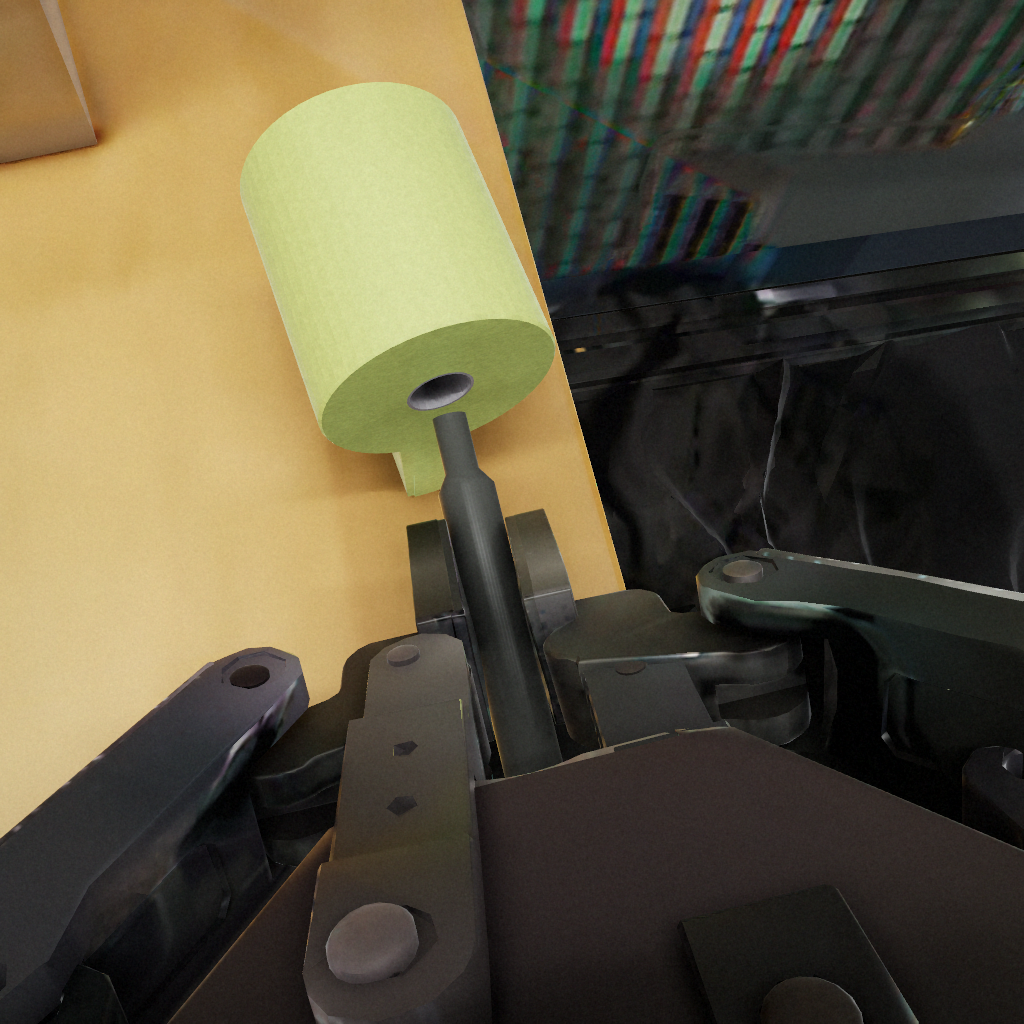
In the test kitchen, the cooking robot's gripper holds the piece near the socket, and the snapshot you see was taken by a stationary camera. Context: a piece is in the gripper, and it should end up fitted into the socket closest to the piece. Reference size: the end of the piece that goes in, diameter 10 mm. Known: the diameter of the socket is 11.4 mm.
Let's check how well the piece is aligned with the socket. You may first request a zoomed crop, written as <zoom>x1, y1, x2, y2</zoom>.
<zoom>280, 290, 580, 590</zoom>
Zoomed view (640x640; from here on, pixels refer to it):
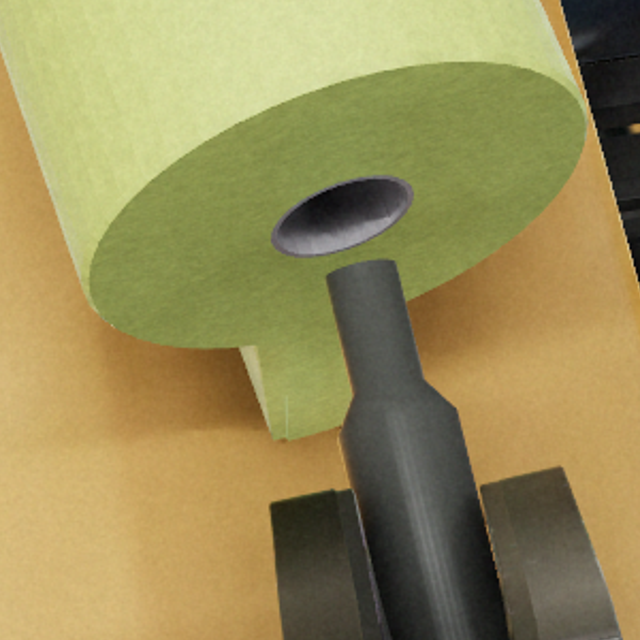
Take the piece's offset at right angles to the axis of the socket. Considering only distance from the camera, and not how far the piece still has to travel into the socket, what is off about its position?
It is too close to the camera
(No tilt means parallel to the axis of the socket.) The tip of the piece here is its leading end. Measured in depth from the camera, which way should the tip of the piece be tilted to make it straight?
Away from the camera
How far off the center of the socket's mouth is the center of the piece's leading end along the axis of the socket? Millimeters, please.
5.3 mm
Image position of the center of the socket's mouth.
(342, 217)
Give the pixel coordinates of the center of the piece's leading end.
(360, 270)
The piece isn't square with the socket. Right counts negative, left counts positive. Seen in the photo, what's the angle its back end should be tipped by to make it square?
-8°
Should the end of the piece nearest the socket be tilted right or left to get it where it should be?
left
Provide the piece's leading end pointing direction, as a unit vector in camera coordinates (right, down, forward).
[-0.24, -0.96, 0.12]
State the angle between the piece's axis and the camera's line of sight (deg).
77°
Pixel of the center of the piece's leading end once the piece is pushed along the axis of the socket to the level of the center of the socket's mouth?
(338, 215)
